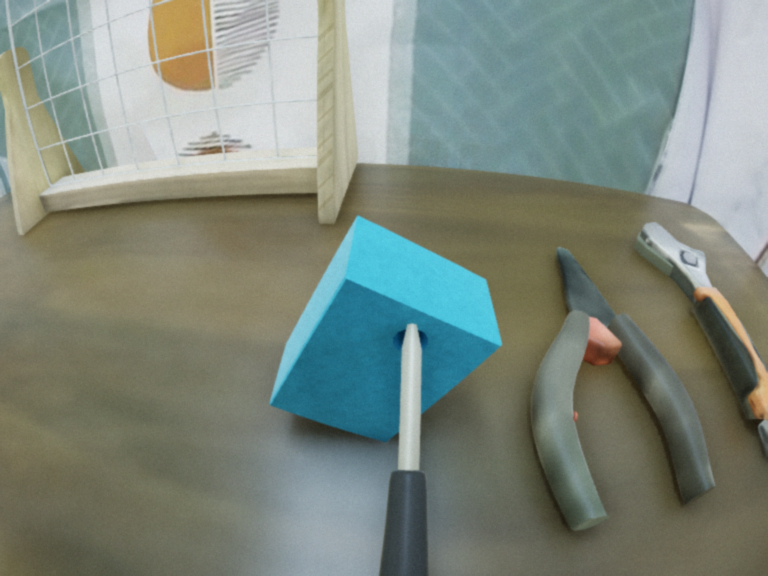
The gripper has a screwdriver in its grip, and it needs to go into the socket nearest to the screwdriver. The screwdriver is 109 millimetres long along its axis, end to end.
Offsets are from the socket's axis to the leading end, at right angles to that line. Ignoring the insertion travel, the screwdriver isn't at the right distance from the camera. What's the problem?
It's too close to the camera.

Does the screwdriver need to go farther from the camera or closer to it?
Farther from the camera, by 7 mm.

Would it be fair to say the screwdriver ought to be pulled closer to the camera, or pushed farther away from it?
pushed

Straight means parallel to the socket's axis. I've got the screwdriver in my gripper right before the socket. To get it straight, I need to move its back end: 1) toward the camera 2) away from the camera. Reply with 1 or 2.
1

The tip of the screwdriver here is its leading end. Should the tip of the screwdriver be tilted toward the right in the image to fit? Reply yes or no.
no

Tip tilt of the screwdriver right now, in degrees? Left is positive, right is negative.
-2°

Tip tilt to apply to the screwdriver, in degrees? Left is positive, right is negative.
+2°
